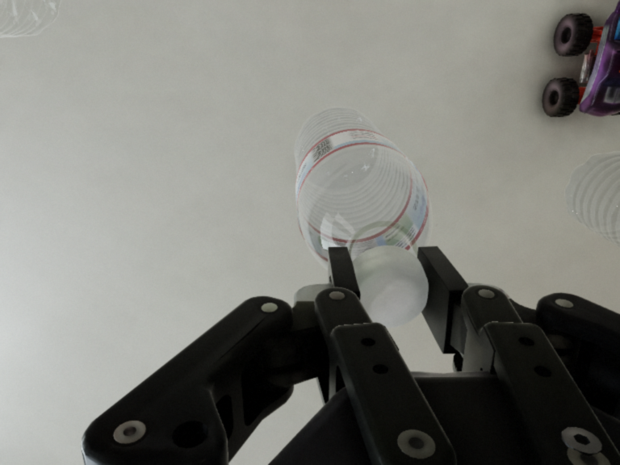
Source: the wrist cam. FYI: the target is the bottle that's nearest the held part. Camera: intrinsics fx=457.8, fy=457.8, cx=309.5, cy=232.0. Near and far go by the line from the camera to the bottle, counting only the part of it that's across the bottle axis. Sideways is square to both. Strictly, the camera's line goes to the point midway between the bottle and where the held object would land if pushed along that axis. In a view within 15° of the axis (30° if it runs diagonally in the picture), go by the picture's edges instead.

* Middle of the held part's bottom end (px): (383, 279)
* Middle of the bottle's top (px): (387, 266)
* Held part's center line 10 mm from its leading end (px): (389, 295)
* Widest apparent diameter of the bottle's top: 62 px
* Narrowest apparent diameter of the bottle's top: 53 px
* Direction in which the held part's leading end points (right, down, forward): [-0.03, -0.45, 0.89]

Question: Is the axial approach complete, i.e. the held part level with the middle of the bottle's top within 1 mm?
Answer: No
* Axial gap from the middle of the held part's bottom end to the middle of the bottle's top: 4.5 mm
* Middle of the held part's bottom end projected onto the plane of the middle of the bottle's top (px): (381, 273)
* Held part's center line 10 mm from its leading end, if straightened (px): (389, 293)
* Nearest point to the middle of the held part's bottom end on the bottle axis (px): (390, 272)

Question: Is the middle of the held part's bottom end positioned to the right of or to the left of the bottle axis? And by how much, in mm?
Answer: Left, 3.0 mm

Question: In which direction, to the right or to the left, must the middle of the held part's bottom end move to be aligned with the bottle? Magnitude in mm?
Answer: Right, 3.0 mm

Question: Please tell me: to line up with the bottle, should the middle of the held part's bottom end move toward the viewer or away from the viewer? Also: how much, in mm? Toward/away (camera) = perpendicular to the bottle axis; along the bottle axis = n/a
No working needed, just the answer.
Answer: Toward, 1.6 mm

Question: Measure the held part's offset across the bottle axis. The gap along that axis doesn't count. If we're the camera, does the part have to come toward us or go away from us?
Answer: toward us

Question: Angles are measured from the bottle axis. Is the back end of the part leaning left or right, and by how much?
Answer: Left, 3°
